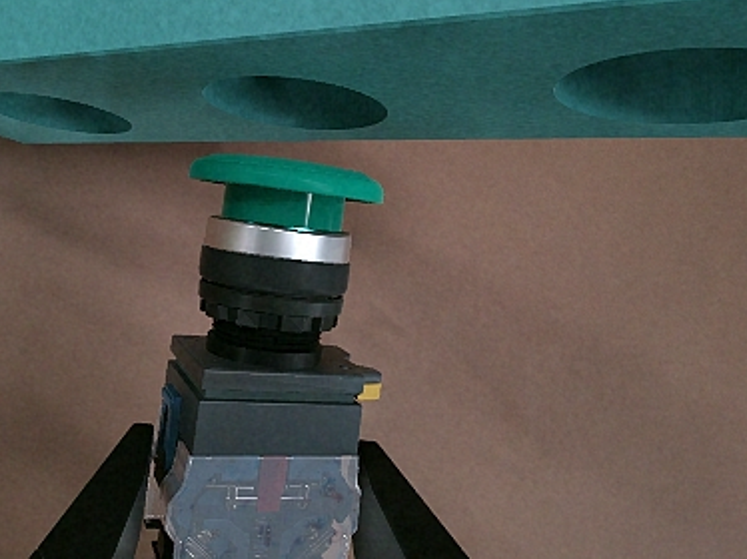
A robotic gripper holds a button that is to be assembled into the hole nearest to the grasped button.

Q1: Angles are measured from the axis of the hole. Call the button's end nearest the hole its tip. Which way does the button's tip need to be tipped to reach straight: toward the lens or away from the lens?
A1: Away from the lens, by 7°.

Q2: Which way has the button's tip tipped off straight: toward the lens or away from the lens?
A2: Toward the lens, by 7°.

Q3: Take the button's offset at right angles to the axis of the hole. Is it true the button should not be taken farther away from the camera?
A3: No

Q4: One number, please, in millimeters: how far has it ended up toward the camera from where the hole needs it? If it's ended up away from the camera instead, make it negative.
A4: +10.7 mm

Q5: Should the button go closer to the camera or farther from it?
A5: Farther
